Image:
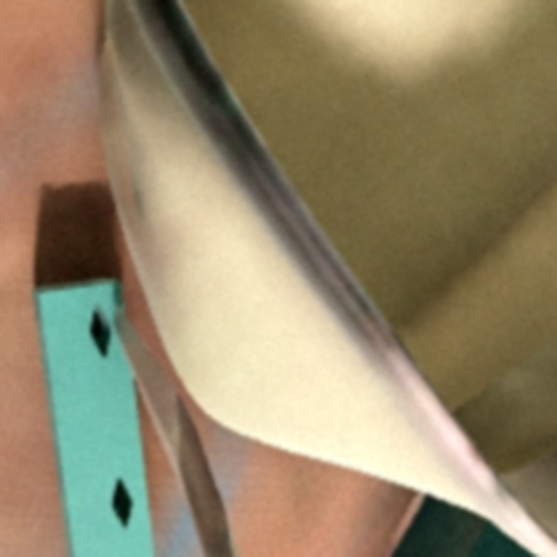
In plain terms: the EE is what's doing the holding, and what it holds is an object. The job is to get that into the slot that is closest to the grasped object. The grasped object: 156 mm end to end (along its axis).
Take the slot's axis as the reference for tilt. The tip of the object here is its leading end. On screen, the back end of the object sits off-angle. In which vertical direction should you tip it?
Up
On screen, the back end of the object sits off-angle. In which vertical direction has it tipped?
Down
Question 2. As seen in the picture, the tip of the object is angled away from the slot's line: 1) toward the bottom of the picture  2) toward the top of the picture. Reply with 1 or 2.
2
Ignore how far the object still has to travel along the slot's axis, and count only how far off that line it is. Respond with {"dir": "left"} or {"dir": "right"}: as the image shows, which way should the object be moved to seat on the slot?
{"dir": "left"}
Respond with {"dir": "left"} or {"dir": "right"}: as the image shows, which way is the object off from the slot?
{"dir": "right"}
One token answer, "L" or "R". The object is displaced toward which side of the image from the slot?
R
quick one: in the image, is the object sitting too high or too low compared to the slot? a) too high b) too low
a
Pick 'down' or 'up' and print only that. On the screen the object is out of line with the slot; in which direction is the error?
up
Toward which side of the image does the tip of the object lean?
Right
